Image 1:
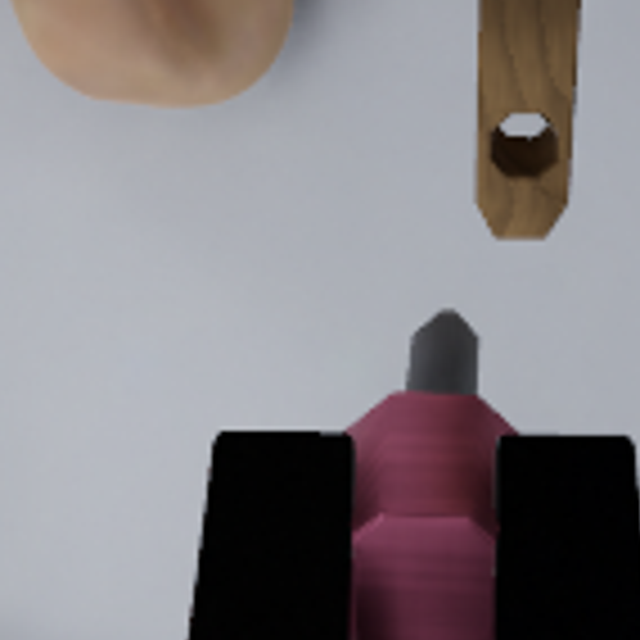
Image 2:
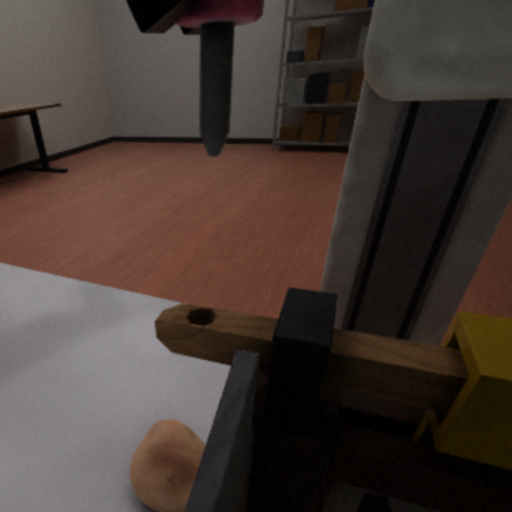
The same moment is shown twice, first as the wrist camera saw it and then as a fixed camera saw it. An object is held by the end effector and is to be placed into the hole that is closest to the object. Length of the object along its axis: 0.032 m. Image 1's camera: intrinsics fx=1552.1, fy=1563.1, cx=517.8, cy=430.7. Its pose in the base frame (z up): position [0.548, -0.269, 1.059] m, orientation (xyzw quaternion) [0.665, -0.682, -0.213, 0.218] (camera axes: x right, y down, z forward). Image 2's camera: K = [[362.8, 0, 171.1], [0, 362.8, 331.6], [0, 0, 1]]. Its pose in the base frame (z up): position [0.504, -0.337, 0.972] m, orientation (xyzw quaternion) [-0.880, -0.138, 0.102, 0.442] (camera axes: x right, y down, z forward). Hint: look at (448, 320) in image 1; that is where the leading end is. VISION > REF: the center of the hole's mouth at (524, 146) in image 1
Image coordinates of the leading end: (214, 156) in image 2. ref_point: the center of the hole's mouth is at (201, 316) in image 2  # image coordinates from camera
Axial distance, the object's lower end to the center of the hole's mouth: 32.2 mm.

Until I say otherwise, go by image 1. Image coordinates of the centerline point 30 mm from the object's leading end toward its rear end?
(425, 577)
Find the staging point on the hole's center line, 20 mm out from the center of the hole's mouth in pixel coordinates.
(528, 250)
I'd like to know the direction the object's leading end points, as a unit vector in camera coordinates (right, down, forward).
[0.01, -0.57, 0.82]
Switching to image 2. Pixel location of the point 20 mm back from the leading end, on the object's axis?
(217, 15)
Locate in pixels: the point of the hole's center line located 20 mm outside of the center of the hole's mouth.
(200, 231)
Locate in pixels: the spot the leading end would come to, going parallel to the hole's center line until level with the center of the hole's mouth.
(212, 302)
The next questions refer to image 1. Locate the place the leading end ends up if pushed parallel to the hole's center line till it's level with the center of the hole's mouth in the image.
(455, 138)
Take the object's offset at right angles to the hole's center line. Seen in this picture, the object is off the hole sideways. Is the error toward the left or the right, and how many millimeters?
Toward the left, 6.4 mm
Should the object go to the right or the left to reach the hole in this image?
The right
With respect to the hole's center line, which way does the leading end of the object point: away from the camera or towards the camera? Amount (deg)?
Away, 1°
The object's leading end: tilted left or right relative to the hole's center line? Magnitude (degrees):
Right, 1°
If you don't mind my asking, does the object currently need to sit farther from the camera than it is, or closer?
farther
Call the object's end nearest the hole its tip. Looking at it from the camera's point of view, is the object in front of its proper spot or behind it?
front
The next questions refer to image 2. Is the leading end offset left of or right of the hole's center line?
Right
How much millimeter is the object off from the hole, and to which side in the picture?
2.5 mm to the right
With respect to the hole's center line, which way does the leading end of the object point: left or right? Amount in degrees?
Left, 1°
